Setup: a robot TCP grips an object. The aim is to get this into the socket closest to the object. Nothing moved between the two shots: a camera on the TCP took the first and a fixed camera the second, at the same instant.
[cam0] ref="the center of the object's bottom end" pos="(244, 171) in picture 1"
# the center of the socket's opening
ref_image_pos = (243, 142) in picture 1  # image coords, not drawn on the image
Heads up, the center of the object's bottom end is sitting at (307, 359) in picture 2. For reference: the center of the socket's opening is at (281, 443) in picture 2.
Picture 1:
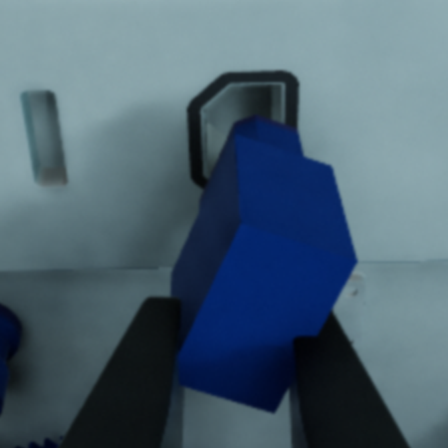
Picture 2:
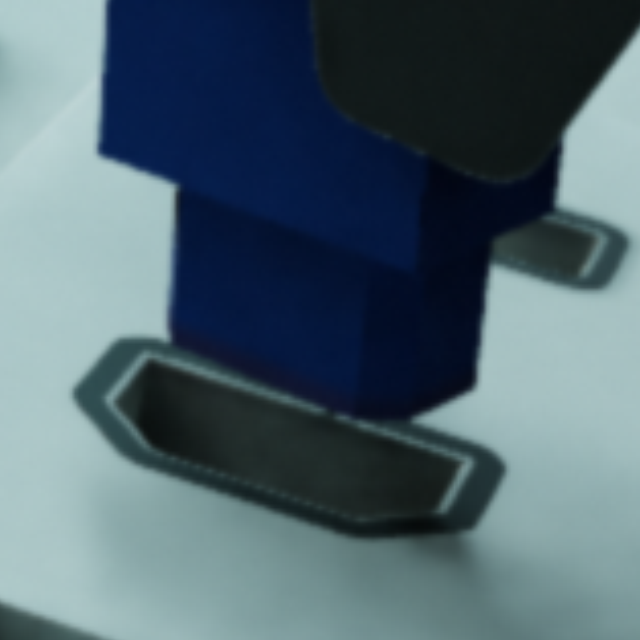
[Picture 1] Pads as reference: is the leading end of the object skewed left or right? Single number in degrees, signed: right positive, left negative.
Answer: -3
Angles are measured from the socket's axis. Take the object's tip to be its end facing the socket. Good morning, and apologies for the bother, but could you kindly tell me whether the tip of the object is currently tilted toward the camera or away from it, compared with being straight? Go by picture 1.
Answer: Away
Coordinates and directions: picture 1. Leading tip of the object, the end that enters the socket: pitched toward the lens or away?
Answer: Away
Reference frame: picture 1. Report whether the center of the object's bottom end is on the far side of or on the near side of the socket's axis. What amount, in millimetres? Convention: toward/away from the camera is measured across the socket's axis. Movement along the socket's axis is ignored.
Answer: Far side, 0.2 mm
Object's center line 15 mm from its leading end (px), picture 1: (251, 248)
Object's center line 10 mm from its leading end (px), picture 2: (322, 186)
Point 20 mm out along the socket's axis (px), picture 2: (364, 110)
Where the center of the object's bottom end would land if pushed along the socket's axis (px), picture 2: (285, 445)
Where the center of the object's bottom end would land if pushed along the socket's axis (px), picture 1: (242, 143)
